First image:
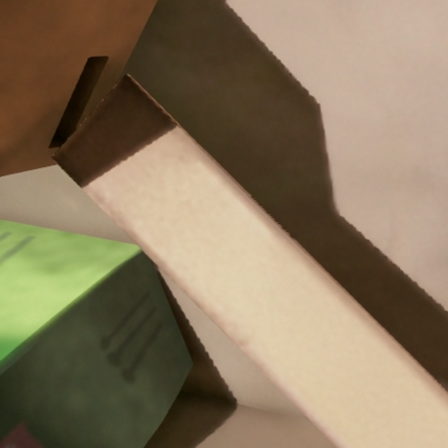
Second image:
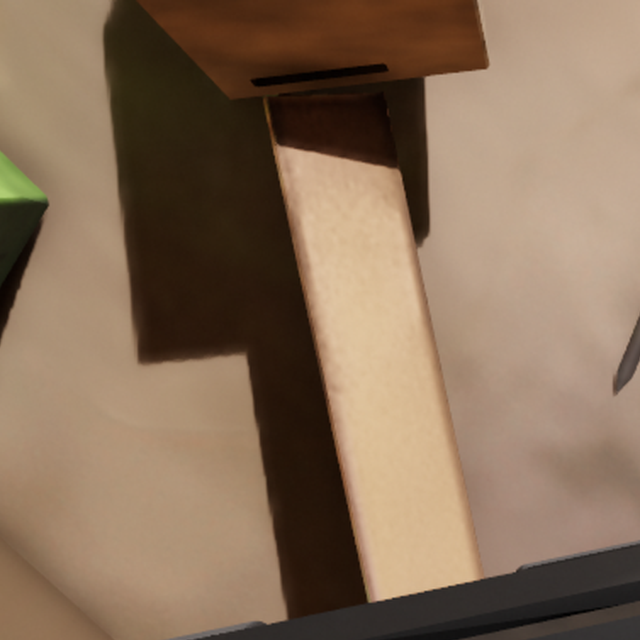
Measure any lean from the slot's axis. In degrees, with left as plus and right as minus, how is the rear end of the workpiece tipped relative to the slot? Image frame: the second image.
-4.9°

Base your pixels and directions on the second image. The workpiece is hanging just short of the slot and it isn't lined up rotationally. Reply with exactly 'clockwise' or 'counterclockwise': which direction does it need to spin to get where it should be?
counterclockwise

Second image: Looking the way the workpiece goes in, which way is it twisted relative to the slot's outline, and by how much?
Clockwise, 28.8°

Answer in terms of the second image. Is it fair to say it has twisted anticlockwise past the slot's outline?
No
